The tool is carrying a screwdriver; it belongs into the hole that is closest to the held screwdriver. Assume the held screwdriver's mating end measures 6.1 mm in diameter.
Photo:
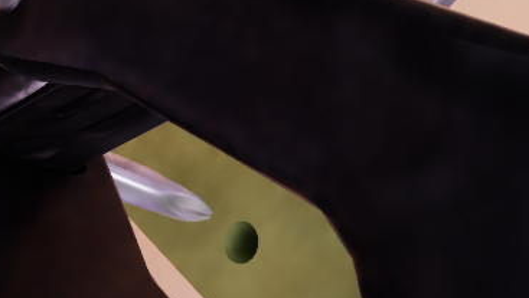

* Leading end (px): (209, 214)
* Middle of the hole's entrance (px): (240, 242)
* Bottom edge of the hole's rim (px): (236, 263)
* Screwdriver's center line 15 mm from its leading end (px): (138, 185)
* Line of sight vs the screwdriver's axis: 48.6°
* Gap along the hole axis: 10 mm
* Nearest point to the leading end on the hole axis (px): (203, 233)
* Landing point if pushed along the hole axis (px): (246, 224)
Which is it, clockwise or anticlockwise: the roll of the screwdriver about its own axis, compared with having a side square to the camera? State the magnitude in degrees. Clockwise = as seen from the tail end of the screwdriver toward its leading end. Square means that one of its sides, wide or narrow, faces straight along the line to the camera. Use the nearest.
Clockwise, 7.4°
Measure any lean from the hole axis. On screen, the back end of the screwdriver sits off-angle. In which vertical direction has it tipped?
Up
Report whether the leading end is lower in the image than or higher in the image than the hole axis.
Higher
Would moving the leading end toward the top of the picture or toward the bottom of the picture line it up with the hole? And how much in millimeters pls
Down, 3 mm
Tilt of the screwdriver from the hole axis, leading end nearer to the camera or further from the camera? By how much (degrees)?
Nearer, 8.9°
